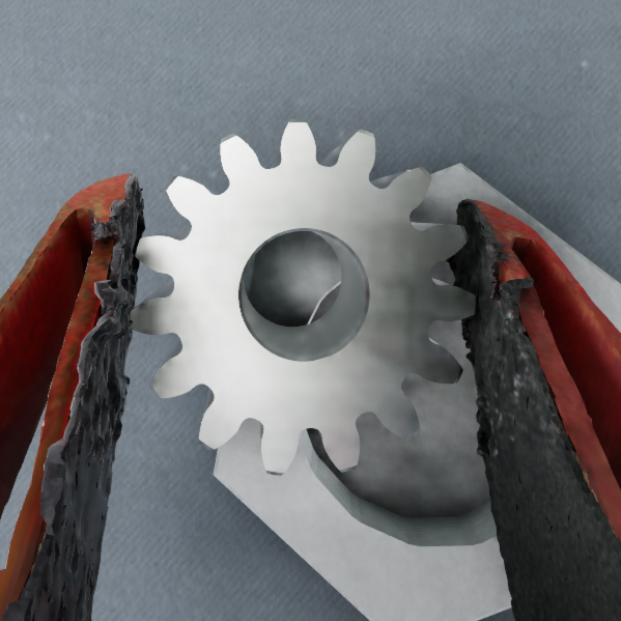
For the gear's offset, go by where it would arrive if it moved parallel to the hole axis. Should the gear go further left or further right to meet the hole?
right
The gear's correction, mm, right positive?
21.3 mm
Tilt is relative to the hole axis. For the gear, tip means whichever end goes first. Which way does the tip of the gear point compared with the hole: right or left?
Left
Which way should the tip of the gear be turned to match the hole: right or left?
Right
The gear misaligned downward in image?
No
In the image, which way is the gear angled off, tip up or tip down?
Tip up
